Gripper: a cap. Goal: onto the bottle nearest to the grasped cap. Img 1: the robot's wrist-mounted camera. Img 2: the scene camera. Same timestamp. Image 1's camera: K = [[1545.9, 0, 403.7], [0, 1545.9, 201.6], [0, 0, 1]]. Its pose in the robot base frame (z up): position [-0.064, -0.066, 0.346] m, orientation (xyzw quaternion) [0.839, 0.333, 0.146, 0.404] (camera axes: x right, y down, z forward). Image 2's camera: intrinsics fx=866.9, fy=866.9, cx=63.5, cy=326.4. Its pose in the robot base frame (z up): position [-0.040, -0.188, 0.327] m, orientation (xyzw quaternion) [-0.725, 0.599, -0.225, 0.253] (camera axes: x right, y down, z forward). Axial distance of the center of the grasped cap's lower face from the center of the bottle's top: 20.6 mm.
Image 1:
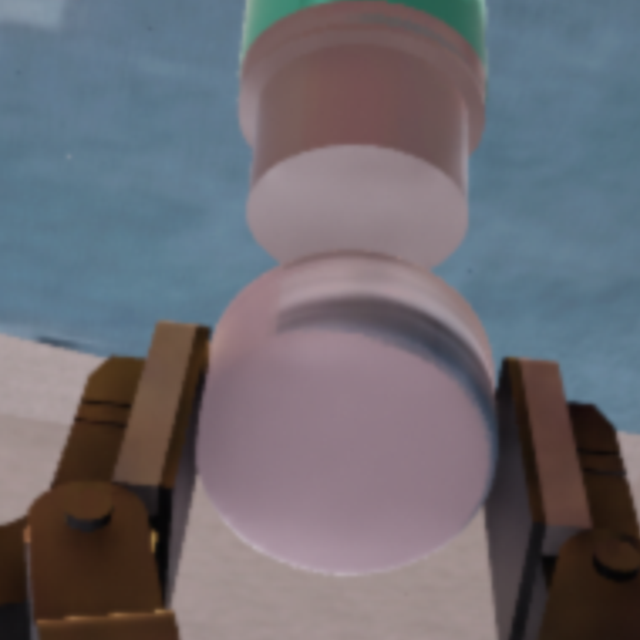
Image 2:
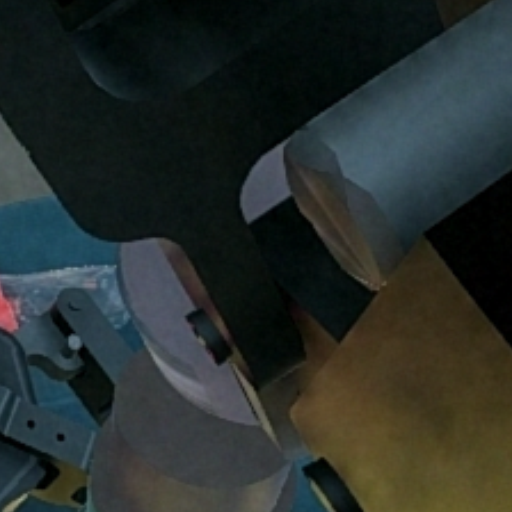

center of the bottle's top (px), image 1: [357, 219]
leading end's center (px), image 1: [350, 373]
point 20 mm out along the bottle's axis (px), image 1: [351, 336]
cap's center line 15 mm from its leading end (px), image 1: [347, 437]
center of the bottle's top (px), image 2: [208, 403]
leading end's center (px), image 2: [273, 303]
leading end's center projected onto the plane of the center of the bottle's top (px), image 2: [248, 383]
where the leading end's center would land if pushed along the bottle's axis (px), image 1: [357, 254]
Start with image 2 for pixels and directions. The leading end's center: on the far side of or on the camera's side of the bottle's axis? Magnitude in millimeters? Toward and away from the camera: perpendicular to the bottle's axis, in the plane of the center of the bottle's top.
6.3 mm to the far side
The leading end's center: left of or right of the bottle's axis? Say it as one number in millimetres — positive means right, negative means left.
+5.3
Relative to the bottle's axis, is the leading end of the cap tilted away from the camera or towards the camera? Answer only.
away
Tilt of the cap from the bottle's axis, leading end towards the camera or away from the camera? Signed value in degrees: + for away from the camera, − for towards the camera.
+18.5
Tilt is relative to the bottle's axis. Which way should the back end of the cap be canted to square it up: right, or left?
It should be canted right.
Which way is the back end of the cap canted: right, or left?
It's canted left.
